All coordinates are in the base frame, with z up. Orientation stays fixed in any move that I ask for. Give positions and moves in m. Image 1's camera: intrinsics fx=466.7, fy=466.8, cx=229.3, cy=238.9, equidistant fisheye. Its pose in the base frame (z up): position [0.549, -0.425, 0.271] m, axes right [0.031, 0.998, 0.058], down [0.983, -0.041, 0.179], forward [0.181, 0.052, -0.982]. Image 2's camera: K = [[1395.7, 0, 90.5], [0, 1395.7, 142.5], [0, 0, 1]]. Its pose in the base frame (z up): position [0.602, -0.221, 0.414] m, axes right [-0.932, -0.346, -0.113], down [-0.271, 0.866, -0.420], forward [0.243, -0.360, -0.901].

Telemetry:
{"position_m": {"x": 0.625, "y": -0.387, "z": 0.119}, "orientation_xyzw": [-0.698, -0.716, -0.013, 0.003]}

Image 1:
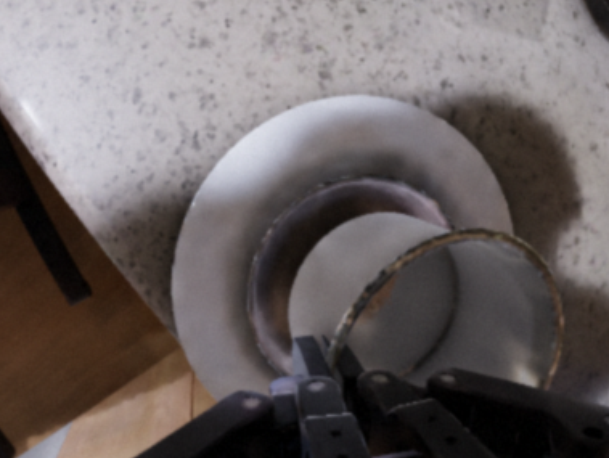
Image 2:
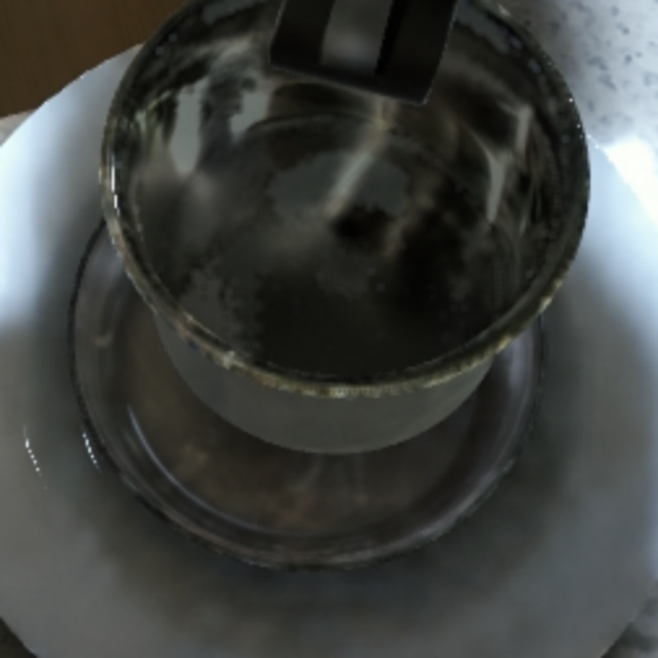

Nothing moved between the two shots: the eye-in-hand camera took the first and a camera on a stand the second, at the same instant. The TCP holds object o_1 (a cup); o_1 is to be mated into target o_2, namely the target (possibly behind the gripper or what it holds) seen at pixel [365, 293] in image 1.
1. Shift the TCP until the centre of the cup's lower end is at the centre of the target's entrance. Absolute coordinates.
{"x": 0.630, "y": -0.382, "z": 0.087}
